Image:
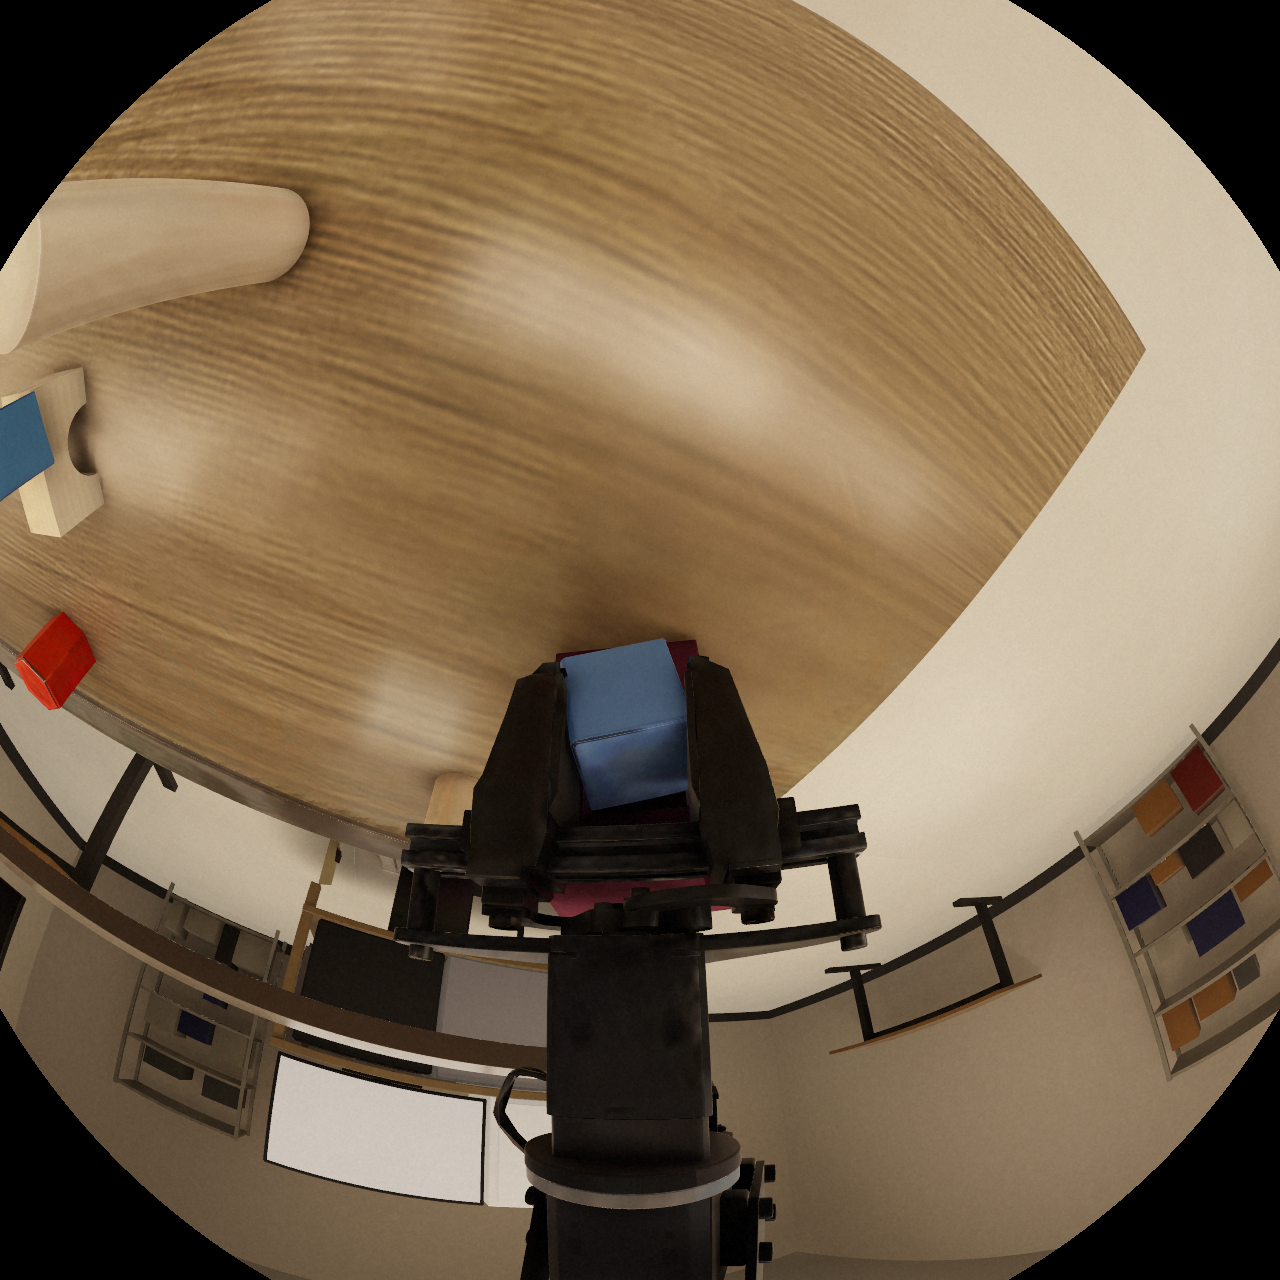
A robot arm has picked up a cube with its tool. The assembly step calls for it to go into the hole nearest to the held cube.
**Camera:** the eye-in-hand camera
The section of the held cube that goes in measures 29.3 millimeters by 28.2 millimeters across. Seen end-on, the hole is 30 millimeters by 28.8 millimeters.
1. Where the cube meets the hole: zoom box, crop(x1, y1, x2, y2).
crop(540, 640, 750, 850)
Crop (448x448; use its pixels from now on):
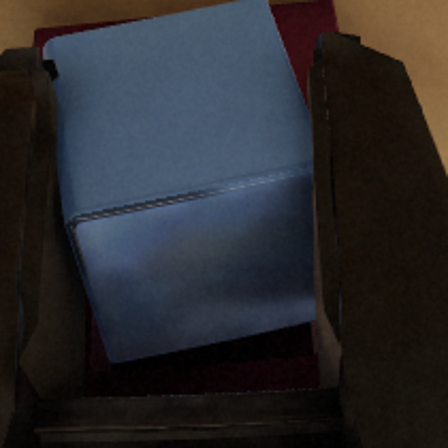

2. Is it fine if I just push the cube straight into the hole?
Not yet. Twist the cube 9° clockwise, as seen from its back end. Then slide it straight in.

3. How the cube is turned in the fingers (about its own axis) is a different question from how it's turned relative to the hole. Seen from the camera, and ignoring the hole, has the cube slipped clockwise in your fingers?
No
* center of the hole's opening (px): [199, 271]
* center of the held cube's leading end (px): [200, 255]
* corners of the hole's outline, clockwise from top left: [96, 197], [296, 178], [319, 354], [90, 373]
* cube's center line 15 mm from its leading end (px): [186, 181]
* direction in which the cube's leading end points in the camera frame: [0.10, 0.76, 0.64]
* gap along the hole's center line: 3.5 mm
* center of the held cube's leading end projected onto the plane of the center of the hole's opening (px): [203, 270]
